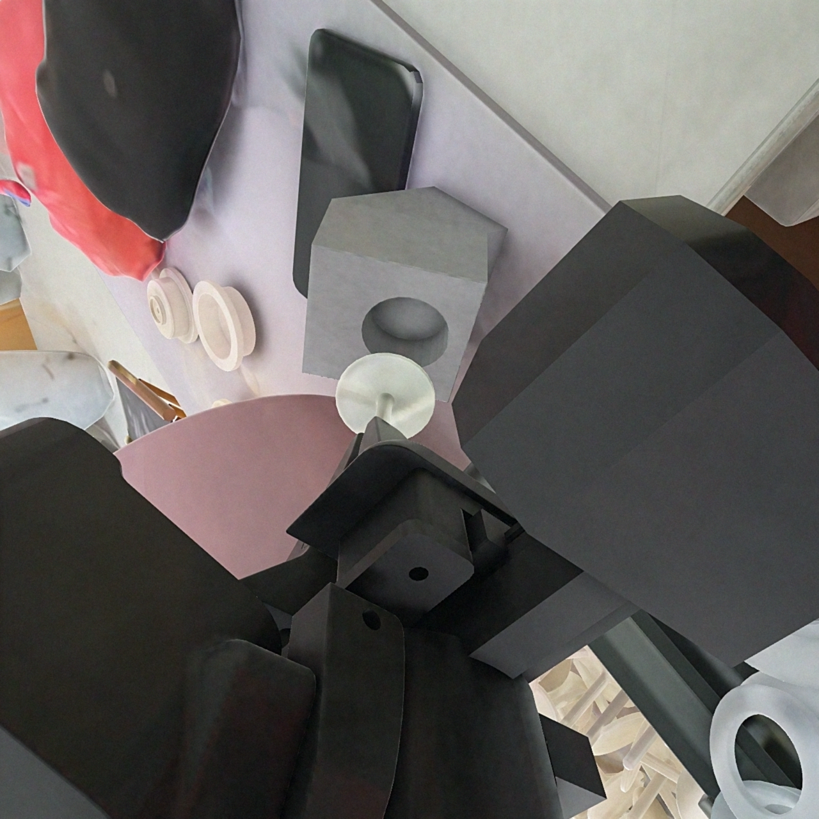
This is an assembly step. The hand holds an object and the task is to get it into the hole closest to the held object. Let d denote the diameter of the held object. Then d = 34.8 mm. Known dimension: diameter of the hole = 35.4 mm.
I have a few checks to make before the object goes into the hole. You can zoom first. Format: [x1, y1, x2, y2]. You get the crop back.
[250, 240, 510, 500]
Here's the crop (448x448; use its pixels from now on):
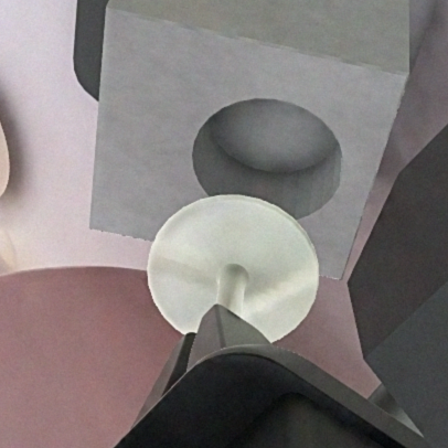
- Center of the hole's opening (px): [267, 163]
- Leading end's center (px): [233, 272]
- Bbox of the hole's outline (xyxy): [192, 98, 343, 222]
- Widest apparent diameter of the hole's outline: 152 px
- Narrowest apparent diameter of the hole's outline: 123 px
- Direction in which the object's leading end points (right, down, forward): [0.03, -0.48, 0.88]

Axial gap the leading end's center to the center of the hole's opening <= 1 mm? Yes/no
No
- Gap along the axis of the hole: 39.4 mm
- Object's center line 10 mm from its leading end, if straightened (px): [227, 306]
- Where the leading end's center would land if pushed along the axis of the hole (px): [254, 159]

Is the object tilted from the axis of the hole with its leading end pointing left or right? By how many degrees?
1.4 degrees left

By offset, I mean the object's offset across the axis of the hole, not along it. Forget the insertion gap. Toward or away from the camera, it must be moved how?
Away from the camera

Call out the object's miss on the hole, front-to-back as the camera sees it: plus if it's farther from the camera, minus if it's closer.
-0.6 mm

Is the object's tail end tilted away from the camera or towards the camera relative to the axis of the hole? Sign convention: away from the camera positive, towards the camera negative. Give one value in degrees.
-15.4
